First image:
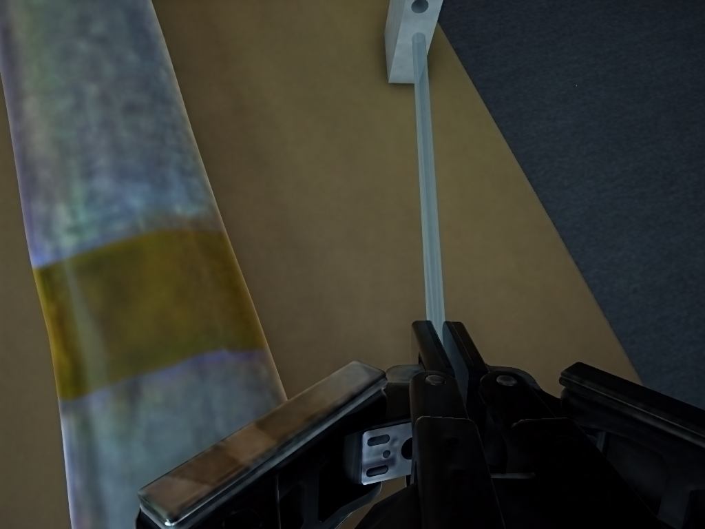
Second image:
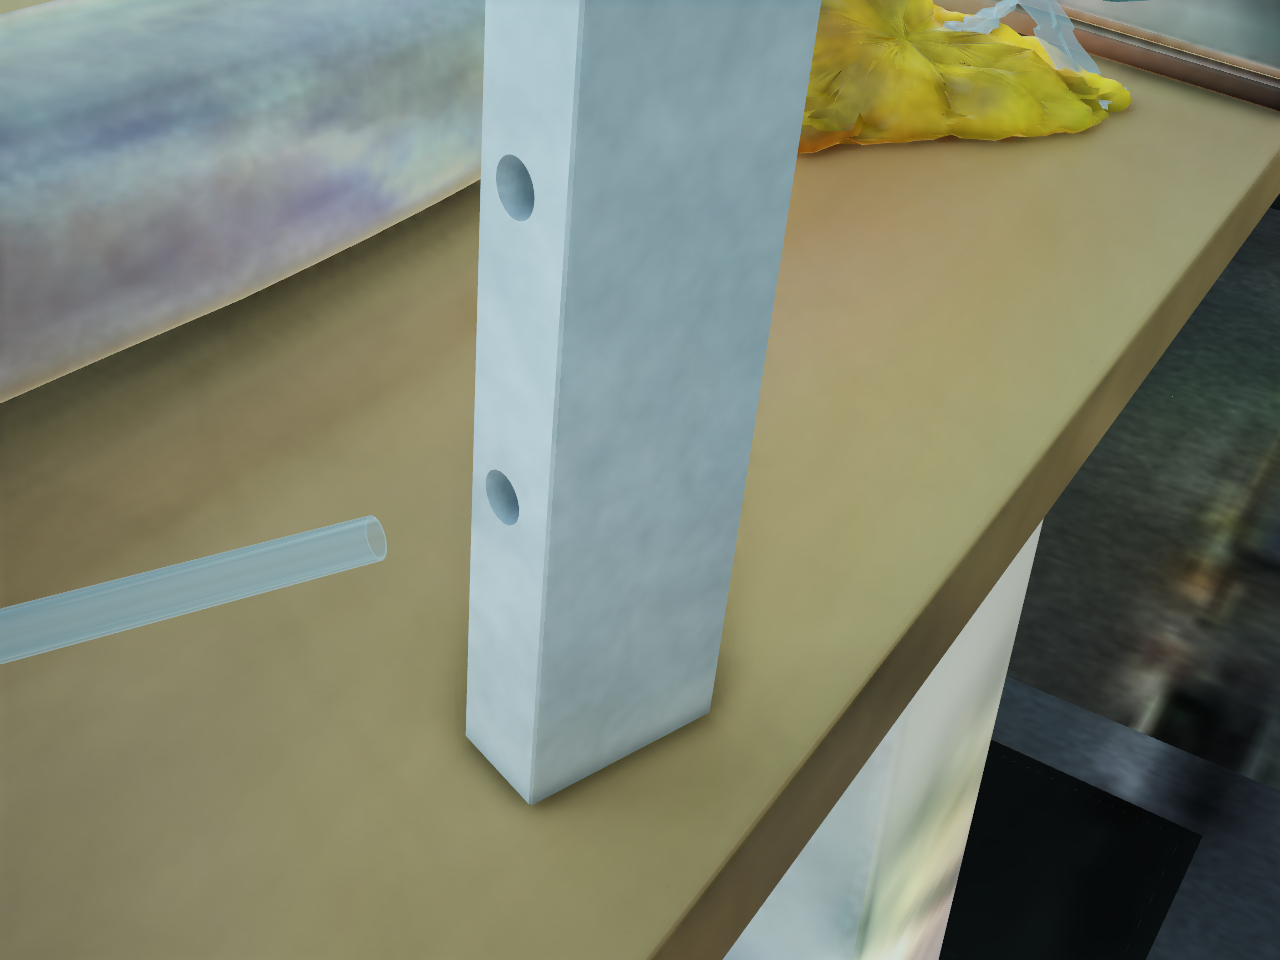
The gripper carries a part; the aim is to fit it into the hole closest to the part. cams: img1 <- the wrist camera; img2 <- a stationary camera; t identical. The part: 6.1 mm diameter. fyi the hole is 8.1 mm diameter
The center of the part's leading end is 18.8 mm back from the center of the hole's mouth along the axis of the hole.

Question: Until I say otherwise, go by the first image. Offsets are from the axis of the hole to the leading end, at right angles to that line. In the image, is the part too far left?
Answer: Yes
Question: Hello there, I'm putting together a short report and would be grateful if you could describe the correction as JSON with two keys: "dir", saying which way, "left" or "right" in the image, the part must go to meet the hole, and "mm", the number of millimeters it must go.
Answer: {"dir": "right", "mm": 2}
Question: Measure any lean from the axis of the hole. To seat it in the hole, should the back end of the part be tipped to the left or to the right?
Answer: right
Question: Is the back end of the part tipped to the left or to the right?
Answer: left
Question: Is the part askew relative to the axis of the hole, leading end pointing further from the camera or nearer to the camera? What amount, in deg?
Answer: Further, 5°
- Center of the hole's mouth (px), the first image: (419, 6)
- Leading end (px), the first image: (418, 37)
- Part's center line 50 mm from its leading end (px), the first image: (423, 122)
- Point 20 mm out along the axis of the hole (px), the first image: (423, 38)
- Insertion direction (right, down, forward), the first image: [-0.03, -0.93, 0.36]
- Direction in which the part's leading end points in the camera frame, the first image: [0.01, -0.90, 0.43]
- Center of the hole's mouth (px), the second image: (502, 497)
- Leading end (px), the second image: (375, 537)
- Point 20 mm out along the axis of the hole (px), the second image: (375, 545)
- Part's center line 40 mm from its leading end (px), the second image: (68, 618)
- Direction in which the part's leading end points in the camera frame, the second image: [0.80, -0.21, 0.56]
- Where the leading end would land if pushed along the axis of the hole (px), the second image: (493, 493)
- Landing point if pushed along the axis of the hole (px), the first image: (415, 7)
